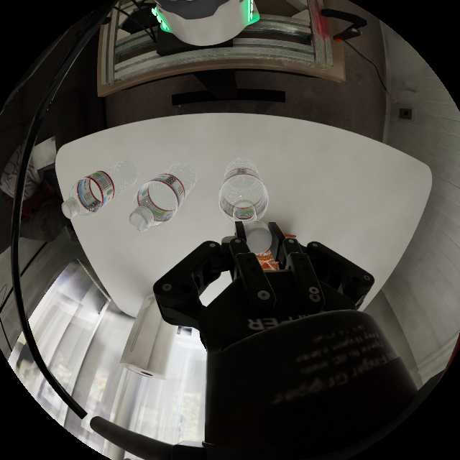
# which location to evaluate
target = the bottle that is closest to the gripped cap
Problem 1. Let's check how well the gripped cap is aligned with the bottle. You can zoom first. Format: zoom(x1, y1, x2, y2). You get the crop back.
zoom(220, 170, 320, 270)
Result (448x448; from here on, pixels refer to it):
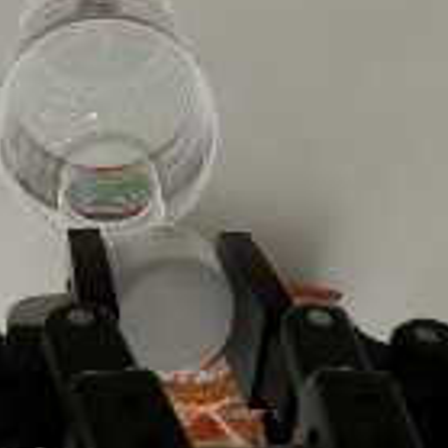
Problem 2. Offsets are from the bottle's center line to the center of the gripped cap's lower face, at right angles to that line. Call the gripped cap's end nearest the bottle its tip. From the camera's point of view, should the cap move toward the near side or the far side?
Toward the near side.
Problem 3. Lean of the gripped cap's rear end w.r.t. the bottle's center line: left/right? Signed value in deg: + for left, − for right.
-5
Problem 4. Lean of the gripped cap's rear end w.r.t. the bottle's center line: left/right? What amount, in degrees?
right, 5°
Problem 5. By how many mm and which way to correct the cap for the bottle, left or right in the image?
9.0 mm left
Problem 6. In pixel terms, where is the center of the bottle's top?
[109, 188]
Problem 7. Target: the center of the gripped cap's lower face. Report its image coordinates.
[158, 286]
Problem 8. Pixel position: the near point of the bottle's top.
[103, 132]
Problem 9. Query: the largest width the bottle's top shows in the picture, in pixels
120 px
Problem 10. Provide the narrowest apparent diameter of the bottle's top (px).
107 px
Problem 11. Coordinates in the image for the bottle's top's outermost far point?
[115, 240]
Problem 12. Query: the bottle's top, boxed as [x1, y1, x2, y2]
[49, 132, 169, 240]
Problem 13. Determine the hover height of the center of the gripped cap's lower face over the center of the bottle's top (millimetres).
34.3 mm
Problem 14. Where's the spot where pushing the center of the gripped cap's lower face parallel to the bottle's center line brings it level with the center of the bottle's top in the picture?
[147, 210]
